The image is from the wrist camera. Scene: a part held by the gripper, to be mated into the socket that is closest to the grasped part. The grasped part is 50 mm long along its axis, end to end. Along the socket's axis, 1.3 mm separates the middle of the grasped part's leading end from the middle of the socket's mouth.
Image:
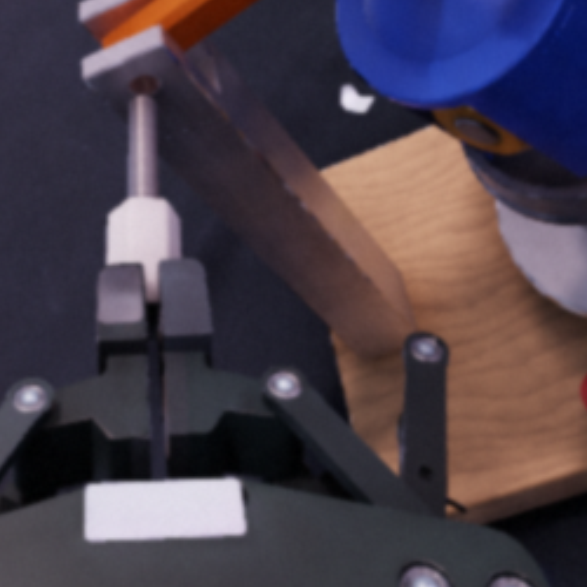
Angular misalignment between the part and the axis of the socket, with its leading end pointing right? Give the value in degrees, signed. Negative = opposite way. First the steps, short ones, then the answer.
Leading end at (142, 101)
30 mm back along its center line: (143, 223)
If it were straight, that would be at (155, 226)
The difference has a component of 11.3 px left
At about 5.11 px/mm, that's 11.3 / 5.11 = 2.2 mm
Its tail end leans asin(2.2 / 30) = 4° that way, so its leading end points right
Answer: 4
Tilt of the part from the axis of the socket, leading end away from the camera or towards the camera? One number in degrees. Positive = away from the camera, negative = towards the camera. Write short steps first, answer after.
If it were straight, the part would be seen about 53° from end-on
It's seen about 51° from end-on
Its tail end leans 53 - 51 = 2° towards the camera, so its leading end points away from the camera
Answer: 2
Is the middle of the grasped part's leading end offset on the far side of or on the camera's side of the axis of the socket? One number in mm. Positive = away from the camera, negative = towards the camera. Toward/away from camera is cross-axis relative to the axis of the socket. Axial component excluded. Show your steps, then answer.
Leading end at (142, 101), socket at (144, 85)
Gap along the axis ≈ 1.3 mm
Pushed straight in, it lands at (142, 96)
Its miss has a component of 10.6 px away from the camera
Scale that way ≈ 2.88 px/mm
Offset = 10.6 / 2.88 = 3.7 mm
Answer: 3.7
